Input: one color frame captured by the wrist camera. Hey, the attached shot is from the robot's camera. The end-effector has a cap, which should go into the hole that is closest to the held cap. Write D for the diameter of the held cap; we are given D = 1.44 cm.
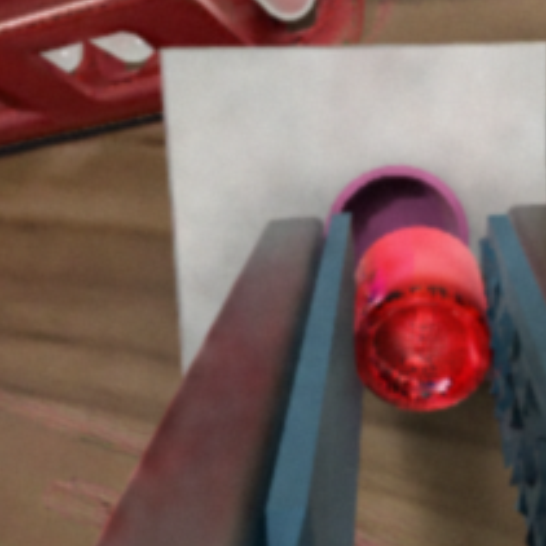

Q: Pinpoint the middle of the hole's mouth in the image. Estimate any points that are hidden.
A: (397, 239)

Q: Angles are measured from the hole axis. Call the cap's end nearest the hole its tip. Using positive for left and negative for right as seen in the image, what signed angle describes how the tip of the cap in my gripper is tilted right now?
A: -7°

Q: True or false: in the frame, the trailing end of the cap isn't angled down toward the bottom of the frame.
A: False

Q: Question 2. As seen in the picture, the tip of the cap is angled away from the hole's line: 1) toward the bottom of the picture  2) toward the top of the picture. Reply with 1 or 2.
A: 2

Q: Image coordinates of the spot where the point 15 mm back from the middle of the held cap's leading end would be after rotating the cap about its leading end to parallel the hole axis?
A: (441, 306)

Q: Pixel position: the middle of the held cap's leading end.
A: (417, 285)

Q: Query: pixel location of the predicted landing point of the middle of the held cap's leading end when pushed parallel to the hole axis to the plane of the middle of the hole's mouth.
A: (400, 270)

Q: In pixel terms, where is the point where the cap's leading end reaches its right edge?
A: (481, 287)

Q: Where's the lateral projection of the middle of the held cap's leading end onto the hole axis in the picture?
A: (414, 249)

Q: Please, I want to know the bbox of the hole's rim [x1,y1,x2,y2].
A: [334, 175, 459, 301]

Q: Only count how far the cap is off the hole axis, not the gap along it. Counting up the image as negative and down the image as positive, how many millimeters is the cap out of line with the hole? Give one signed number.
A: +4.1 mm

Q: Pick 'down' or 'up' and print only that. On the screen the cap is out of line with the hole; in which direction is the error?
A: down

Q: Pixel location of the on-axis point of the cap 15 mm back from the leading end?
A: (422, 347)
